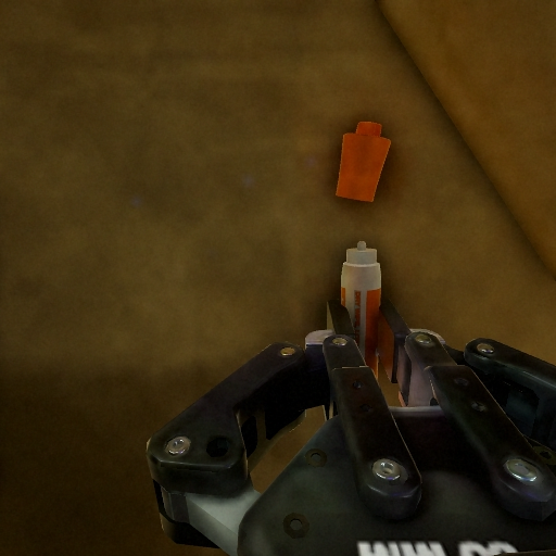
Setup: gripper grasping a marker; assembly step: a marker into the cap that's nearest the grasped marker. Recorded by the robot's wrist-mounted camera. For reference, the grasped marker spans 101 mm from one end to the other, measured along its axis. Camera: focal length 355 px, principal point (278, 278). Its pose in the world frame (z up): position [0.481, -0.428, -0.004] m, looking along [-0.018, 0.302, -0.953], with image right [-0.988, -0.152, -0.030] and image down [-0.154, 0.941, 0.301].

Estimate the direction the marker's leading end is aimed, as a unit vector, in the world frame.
[0.18, -0.98, -0.08]
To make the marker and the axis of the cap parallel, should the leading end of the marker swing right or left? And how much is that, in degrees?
11.2° right
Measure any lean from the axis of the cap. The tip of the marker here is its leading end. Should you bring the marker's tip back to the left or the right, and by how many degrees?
The right, 11.2°
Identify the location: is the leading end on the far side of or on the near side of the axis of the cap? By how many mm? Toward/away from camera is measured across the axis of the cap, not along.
Hard to tell from this view: probably between 21.0 mm to the near side and 8.0 mm to the far side. A closer look or another angle would help.
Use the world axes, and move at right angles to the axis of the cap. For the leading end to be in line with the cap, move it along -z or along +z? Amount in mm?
Can't tell exactly from this view: somewhere between 4.0 mm -z and 6.0 mm +z. A closer look or another angle would help.
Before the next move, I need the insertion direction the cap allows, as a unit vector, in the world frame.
[0.00, -1.00, 0.00]
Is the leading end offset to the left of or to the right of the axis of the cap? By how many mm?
6.9 mm right
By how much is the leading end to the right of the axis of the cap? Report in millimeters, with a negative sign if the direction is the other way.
6.9
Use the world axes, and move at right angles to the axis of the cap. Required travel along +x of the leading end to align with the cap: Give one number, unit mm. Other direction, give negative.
7.2
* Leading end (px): (361, 240)
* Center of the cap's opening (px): (354, 198)
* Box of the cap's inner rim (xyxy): [337, 195, 371, 201]
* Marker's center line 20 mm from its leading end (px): (360, 285)
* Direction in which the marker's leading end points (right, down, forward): [-0.03, -0.98, -0.22]
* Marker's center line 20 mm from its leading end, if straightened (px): (351, 284)
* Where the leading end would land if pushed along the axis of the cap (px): (371, 200)
